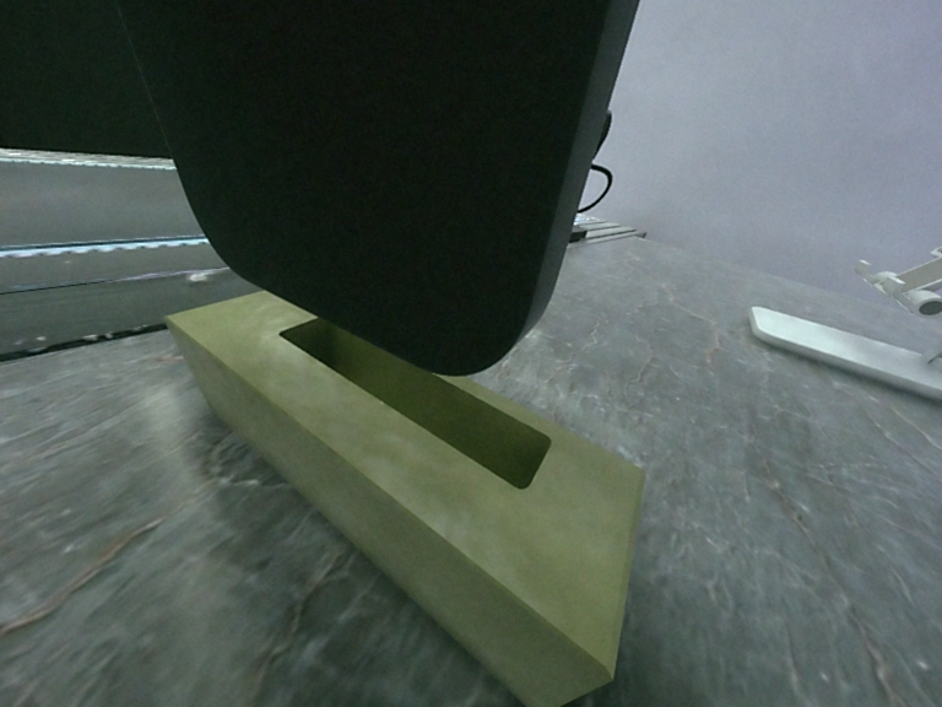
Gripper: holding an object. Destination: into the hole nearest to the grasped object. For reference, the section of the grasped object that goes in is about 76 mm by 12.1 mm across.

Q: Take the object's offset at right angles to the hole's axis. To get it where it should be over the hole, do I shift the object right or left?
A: right
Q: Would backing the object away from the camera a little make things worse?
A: No
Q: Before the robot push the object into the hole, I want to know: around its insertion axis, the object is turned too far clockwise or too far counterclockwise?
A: Too far counterclockwise
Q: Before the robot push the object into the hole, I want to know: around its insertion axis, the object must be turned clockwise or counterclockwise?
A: Clockwise
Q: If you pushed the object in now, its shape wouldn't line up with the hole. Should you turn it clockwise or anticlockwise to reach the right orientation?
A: Turn it clockwise.
